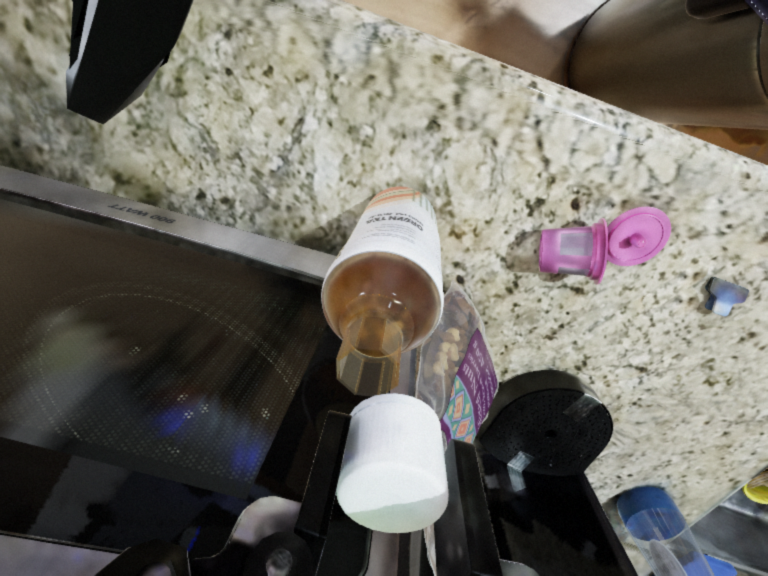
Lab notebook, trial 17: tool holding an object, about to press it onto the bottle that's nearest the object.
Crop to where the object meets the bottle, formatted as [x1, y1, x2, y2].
[280, 310, 520, 550]
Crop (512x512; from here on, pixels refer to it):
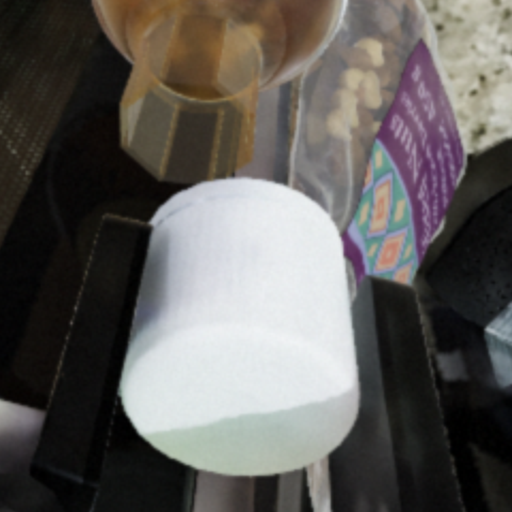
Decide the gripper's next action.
Move the object 11.9 mm left and 2.0 mm to the near side. Then guide it straight on.
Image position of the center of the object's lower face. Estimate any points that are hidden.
(242, 252)
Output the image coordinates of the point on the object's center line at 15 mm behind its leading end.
(234, 341)
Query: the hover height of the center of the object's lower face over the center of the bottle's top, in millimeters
22.6 mm
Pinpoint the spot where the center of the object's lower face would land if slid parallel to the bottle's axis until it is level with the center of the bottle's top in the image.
(251, 152)
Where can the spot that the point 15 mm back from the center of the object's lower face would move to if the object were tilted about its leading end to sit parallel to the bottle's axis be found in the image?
(234, 340)
